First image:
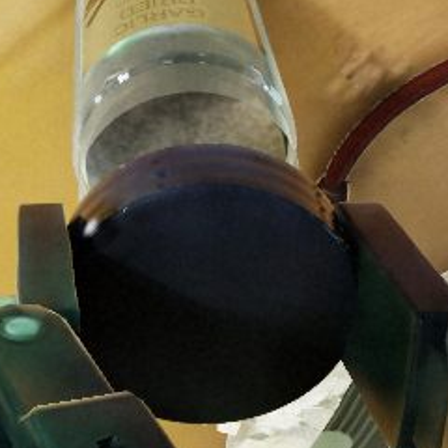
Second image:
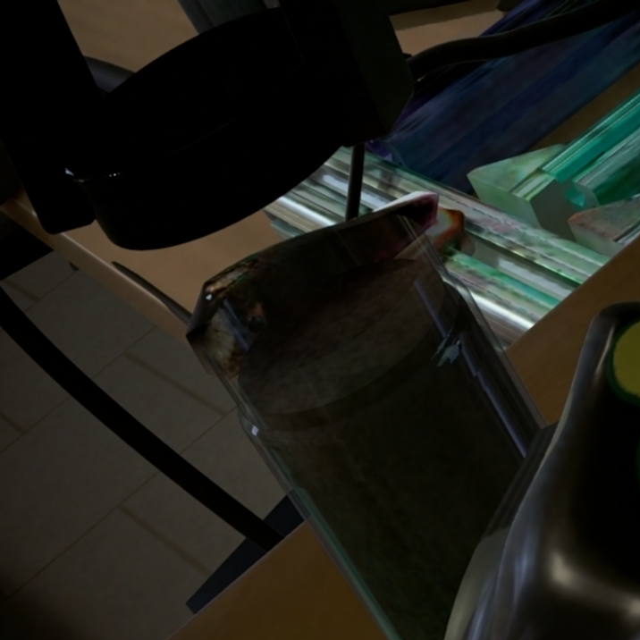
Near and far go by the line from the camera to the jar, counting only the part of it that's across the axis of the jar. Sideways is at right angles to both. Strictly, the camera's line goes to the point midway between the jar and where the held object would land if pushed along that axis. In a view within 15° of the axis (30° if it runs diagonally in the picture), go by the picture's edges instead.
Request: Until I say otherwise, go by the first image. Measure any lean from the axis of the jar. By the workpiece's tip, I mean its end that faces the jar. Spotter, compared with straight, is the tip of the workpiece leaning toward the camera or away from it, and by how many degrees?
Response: Away from the camera, 2.3°

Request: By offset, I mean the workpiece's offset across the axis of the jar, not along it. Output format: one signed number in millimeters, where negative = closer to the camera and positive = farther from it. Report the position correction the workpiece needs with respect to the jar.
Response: 1.9

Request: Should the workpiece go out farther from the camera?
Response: Yes
